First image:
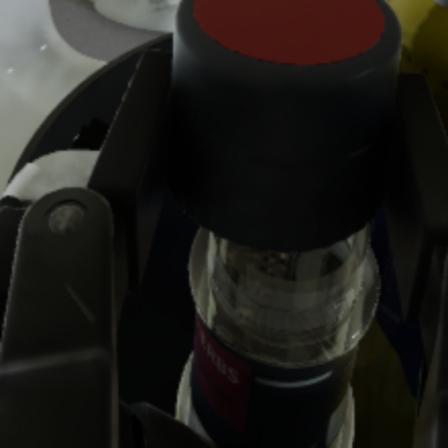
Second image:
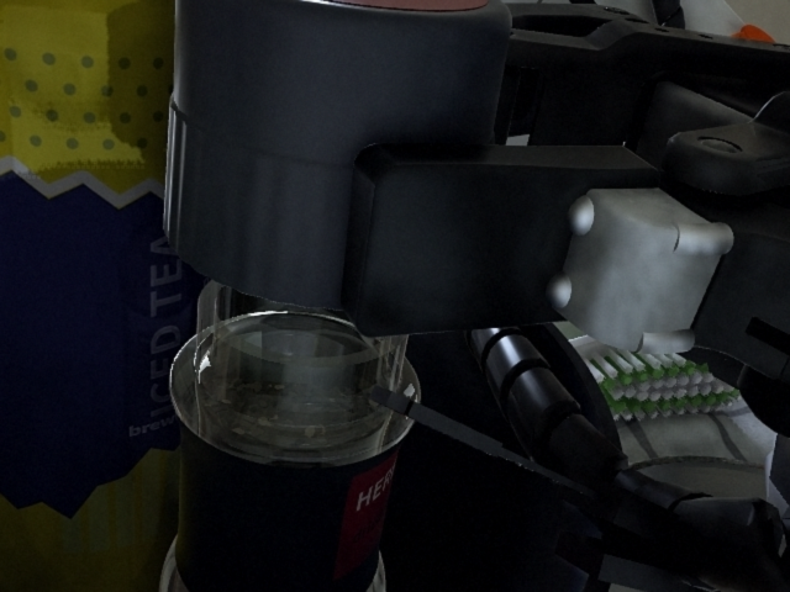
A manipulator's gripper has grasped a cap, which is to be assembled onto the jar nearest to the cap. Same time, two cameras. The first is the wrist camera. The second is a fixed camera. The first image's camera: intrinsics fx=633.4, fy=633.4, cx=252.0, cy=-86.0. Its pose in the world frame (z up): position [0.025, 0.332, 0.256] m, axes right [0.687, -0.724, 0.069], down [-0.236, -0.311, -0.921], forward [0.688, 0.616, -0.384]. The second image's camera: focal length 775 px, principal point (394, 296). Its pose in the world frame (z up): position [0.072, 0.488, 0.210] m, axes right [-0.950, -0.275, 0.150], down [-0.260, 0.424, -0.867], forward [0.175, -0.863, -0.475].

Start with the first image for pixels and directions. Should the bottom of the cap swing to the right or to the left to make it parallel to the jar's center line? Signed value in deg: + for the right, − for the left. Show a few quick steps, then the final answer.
Bottom at (275, 158)
30 mm back along its center line: (287, 27)
If it were straight, that would be at (289, 30)
The difference has a component of 2.4 px to the left
At about 5.54 px/mm, that's 2.4 / 5.54 = 0.4 mm
Its upper end leans asin(0.4 / 30) = 1° that way, so its bottom points to the right
Answer: -1
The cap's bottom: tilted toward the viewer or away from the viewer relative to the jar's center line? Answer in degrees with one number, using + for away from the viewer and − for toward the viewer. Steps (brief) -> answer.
If it were straight, the cap would be seen about 47° from end-on
It's seen about 48° from end-on
Its upper end leans 48 - 47 = 1° away from the viewer, so its bottom points toward the viewer
Answer: -1
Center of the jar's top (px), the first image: (290, 218)
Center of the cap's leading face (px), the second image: (324, 230)
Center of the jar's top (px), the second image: (306, 306)
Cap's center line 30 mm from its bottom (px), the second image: (346, 11)
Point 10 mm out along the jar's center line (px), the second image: (312, 249)
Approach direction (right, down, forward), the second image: [-0.15, 0.87, 0.47]
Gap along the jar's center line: 15.3 mm
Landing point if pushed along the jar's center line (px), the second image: (314, 321)
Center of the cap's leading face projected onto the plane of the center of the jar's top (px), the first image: (269, 215)
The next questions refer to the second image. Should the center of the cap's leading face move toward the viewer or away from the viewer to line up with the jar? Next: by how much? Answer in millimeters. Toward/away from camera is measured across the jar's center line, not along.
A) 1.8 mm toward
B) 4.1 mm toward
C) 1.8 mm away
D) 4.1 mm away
D
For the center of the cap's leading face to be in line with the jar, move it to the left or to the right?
Left
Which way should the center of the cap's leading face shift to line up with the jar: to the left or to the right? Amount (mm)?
Left, 1.4 mm
